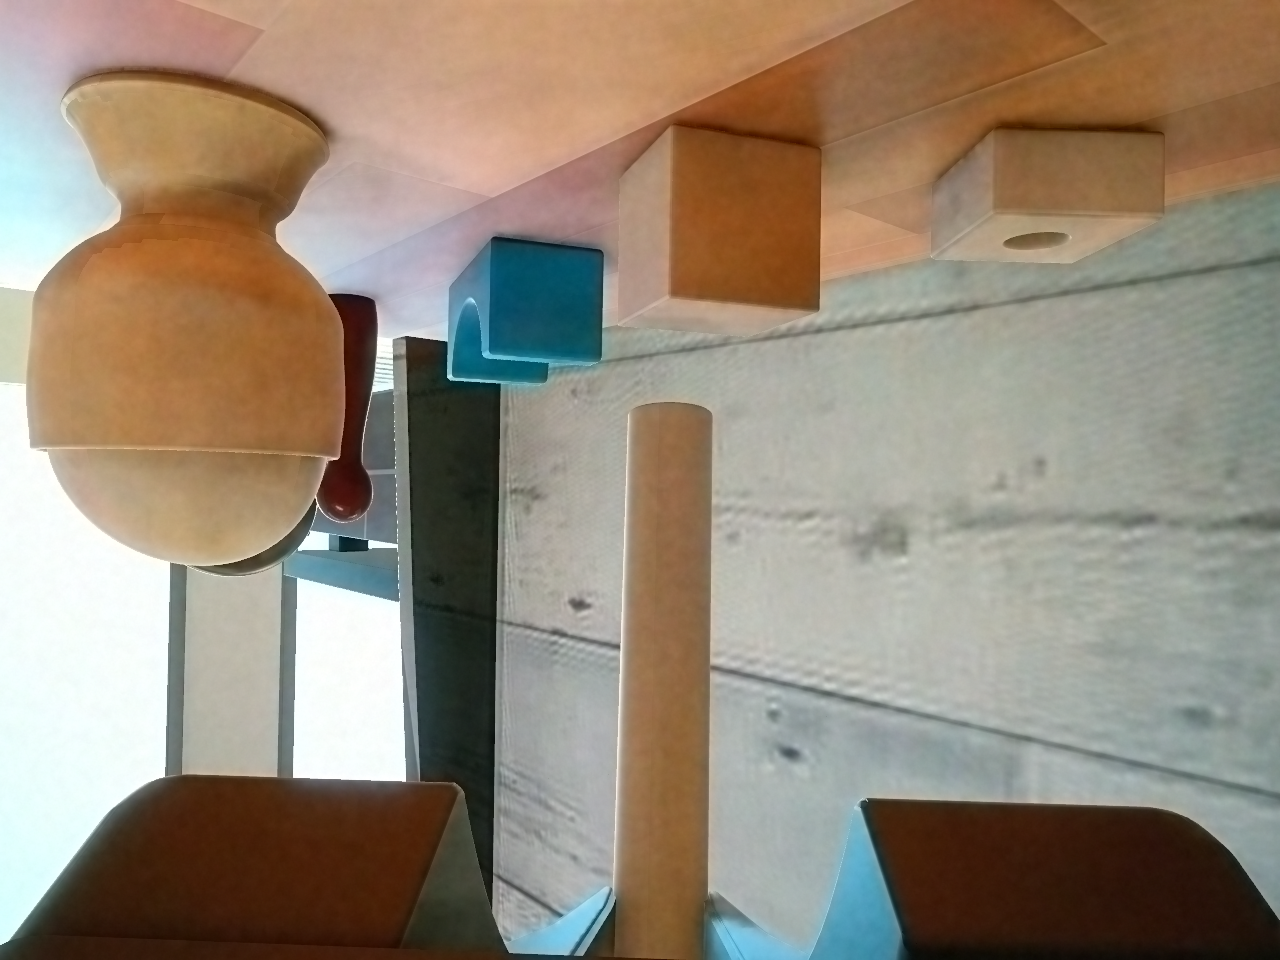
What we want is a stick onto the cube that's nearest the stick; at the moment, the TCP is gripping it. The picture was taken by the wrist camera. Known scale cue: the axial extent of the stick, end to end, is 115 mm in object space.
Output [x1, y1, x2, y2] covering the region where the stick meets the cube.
[240, 190, 870, 820]
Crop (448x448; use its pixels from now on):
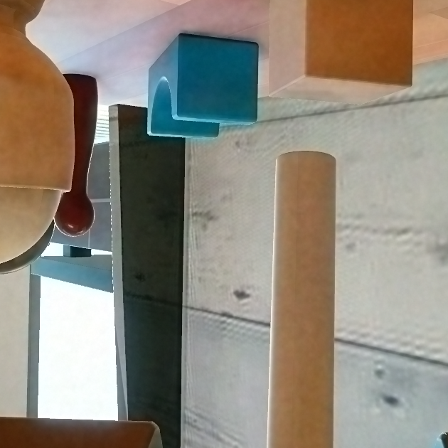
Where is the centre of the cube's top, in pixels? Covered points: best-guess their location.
(336, 92)
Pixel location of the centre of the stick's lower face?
(306, 159)
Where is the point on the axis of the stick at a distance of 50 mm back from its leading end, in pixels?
(304, 359)
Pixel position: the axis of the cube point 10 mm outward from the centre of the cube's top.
(336, 130)
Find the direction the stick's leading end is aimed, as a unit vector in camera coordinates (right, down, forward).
[0.02, -0.98, 0.21]
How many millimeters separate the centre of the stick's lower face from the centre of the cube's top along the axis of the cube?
18.2 mm
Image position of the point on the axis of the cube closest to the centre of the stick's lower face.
(335, 161)
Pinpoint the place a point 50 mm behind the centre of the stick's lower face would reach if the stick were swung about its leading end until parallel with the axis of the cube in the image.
(303, 354)
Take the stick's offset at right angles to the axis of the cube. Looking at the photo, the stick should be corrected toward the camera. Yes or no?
No
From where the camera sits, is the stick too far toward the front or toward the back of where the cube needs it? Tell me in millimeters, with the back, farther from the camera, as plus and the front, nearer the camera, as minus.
-5.0 mm
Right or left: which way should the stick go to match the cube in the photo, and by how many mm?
Right, 7.8 mm
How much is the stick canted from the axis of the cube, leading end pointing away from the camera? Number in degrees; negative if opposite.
11
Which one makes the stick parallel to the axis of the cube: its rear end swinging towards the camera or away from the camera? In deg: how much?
away, 11°
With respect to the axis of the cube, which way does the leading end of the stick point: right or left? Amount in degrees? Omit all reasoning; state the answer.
left, 1°
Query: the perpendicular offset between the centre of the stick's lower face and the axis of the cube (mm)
9.3 mm
